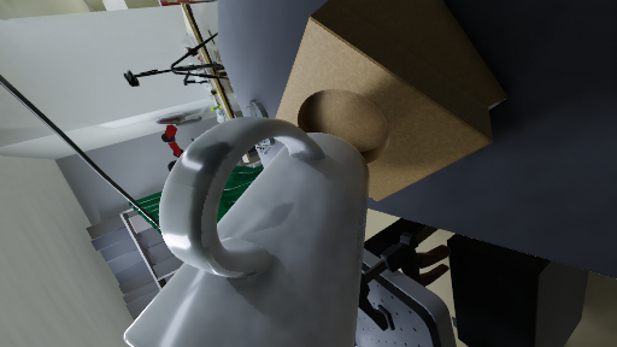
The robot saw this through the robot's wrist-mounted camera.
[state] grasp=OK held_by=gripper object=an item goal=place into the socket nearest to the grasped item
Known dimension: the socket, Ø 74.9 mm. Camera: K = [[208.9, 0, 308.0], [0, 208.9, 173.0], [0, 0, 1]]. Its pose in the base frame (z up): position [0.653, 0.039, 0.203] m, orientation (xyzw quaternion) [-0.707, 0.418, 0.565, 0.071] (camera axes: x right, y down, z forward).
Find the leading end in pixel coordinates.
(322, 171)

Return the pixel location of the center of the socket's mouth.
(340, 133)

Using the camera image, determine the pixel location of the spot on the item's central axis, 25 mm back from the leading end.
(313, 194)

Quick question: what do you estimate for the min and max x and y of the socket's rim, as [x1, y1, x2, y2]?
[297, 89, 389, 165]

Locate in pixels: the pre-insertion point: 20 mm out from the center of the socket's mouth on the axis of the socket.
(332, 150)

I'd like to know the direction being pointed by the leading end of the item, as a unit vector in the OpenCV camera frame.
[0.32, -0.64, 0.70]

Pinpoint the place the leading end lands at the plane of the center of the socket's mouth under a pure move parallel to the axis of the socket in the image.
(334, 146)

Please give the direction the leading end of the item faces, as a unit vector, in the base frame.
[-0.08, 0.65, -0.76]

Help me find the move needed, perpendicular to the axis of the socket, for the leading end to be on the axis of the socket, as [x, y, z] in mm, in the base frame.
[16.0, -3.4, -0.7]

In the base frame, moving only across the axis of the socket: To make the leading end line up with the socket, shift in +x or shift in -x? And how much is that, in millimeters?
16 mm +x

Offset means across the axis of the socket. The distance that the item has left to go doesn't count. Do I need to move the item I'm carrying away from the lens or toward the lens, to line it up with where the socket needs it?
I need to move it toward the lens.

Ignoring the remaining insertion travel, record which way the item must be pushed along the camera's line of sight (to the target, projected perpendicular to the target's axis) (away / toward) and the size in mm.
Toward, 16 mm

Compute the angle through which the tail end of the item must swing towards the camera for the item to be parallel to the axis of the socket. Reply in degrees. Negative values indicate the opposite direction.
-11

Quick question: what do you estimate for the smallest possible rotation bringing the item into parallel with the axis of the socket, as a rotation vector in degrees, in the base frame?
[-4, -8, -6]

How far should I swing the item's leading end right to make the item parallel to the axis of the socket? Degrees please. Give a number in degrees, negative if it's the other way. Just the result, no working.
2
